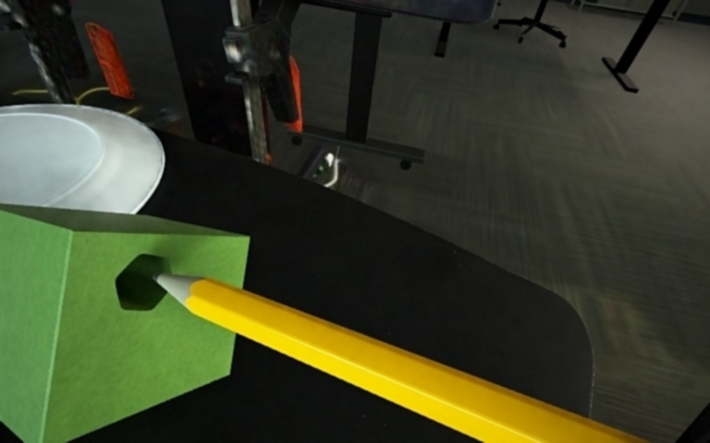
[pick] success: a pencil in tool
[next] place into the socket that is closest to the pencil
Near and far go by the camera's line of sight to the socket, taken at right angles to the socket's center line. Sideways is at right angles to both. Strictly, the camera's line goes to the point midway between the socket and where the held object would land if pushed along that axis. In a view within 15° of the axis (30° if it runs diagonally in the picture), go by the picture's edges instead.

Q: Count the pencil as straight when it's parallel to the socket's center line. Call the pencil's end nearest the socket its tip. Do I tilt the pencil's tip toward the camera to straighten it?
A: No.
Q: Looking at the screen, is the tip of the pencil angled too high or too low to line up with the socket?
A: Too high
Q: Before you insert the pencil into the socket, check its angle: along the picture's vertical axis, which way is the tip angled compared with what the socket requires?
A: Up
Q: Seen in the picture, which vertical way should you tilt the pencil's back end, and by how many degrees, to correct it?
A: Up, 2.7°
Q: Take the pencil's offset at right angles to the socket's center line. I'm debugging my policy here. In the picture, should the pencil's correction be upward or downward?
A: Downward
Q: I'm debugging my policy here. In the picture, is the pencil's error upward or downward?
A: Upward
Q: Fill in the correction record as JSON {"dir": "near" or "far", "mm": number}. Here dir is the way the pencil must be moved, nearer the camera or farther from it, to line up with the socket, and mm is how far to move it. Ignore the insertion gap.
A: {"dir": "far", "mm": 2}
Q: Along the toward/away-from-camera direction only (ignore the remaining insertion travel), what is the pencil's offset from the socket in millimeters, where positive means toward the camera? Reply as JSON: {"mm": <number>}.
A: {"mm": 2}
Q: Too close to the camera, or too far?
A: Too close.
